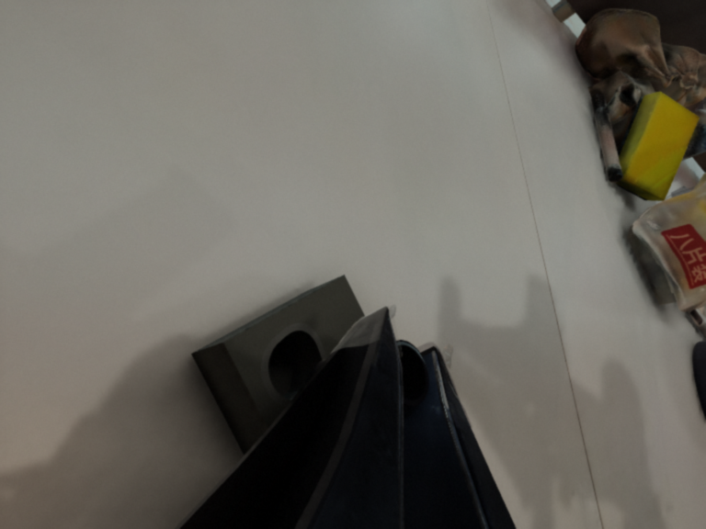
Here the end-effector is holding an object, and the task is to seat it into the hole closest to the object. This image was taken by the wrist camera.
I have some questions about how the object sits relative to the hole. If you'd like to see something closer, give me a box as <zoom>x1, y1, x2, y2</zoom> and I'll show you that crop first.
<zoom>230, 280, 470, 520</zoom>
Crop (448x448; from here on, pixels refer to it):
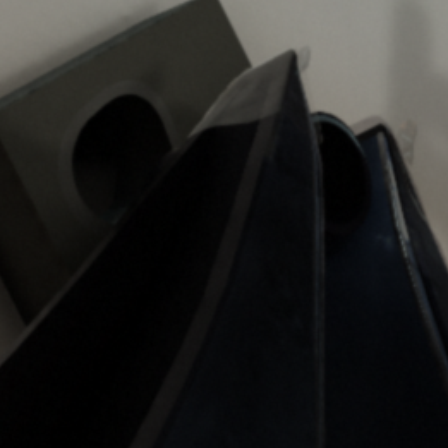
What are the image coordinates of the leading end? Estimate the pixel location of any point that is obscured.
(179, 205)
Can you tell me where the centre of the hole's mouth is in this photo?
(127, 157)
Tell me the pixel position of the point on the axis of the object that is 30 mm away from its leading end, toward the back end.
(329, 166)
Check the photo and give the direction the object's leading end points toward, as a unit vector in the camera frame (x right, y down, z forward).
[-0.66, 0.37, 0.66]
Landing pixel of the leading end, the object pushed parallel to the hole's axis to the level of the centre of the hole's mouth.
(153, 208)
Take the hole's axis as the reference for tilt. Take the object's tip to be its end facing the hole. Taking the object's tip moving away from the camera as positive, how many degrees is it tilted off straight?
-4°
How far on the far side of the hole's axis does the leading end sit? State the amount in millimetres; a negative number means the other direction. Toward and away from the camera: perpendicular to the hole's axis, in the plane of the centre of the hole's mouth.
4
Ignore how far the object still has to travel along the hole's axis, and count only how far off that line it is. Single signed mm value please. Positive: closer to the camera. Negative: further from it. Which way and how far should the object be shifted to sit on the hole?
4
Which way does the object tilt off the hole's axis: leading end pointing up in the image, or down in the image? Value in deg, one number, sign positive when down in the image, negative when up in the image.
6
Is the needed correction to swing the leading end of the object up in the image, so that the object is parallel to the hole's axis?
Yes
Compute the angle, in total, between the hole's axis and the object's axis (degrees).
7°
